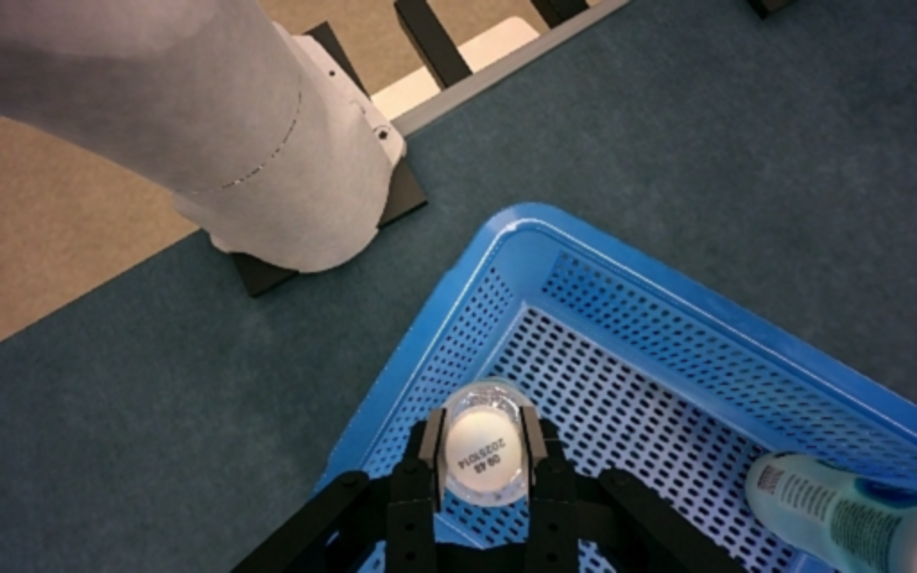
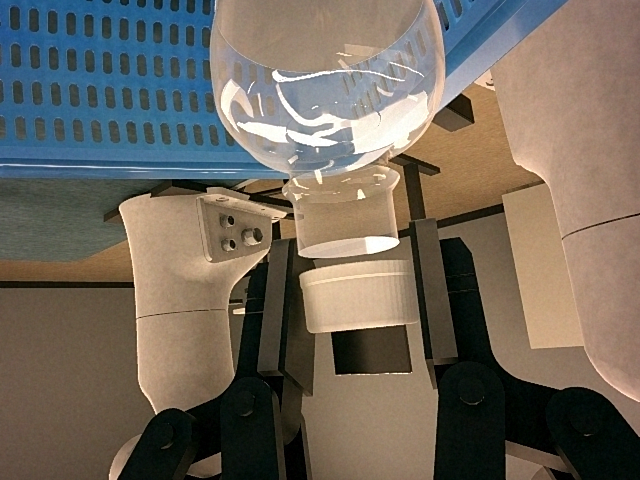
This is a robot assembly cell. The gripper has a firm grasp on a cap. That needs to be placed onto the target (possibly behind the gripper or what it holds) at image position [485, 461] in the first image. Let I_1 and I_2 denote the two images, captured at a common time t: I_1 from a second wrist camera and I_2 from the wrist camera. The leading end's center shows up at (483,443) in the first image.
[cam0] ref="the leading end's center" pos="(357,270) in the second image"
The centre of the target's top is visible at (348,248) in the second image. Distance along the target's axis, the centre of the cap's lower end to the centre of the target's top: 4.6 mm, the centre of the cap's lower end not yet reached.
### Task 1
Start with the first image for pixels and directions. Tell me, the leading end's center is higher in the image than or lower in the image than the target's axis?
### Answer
Higher

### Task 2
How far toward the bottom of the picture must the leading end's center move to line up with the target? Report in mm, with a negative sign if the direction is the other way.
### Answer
7.9

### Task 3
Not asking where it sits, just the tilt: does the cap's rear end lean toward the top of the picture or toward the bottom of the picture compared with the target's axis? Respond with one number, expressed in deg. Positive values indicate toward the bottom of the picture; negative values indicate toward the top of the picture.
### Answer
0
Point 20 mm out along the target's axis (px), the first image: (484,473)
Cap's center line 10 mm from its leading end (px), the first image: (483,448)
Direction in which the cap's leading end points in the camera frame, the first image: [0.08, 0.17, 0.98]
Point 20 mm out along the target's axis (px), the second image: (358,330)
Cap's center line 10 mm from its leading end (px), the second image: (361,308)
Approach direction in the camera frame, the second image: [-0.11, -0.98, 0.19]
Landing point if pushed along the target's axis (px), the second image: (355,252)
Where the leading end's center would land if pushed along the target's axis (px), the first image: (484,441)

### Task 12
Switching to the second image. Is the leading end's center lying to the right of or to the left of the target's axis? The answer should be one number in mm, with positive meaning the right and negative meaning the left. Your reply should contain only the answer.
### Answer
1.6

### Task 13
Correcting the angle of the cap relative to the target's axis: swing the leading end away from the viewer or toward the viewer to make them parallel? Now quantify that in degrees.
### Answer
0 deg
